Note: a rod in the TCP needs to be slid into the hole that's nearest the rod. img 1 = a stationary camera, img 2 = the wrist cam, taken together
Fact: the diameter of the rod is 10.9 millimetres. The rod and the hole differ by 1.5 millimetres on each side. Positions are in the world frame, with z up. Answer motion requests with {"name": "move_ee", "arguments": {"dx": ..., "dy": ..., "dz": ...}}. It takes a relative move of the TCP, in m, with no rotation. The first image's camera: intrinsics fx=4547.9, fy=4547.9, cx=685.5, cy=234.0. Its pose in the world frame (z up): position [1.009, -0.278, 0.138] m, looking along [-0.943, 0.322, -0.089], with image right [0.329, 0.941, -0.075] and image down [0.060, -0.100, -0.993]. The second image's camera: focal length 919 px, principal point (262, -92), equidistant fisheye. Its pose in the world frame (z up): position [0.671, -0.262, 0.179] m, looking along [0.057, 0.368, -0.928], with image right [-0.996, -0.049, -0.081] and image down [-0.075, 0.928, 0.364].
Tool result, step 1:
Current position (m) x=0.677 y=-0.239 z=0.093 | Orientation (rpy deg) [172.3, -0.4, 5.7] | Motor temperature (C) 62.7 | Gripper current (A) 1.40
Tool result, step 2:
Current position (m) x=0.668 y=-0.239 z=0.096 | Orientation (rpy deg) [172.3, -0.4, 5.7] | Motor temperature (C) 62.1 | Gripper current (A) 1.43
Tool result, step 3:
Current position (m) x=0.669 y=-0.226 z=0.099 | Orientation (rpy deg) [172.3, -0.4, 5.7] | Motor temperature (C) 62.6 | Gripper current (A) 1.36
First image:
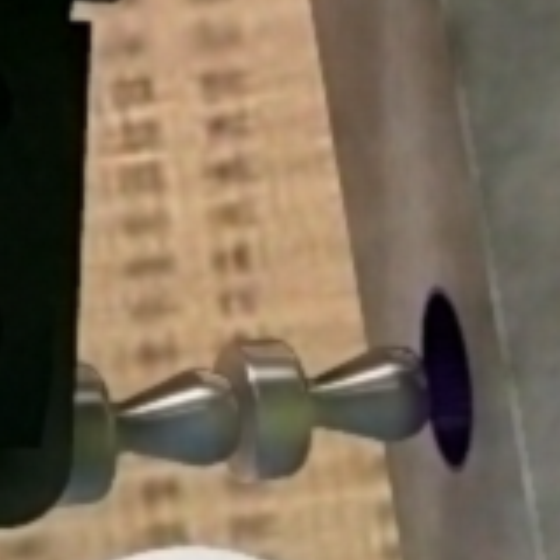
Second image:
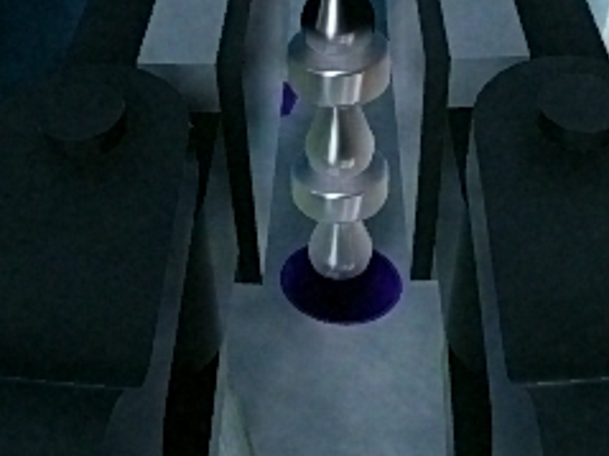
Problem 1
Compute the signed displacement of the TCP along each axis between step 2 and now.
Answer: x=0.001 y=0.013 z=0.003
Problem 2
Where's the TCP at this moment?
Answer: x=0.669 y=-0.226 z=0.099
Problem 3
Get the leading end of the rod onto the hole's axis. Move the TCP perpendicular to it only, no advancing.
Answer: {"name": "move_ee", "arguments": {"dx": 0.000, "dy": 0.000, "dz": 0.001}}
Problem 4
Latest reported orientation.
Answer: [172.3, -0.4, 5.7]
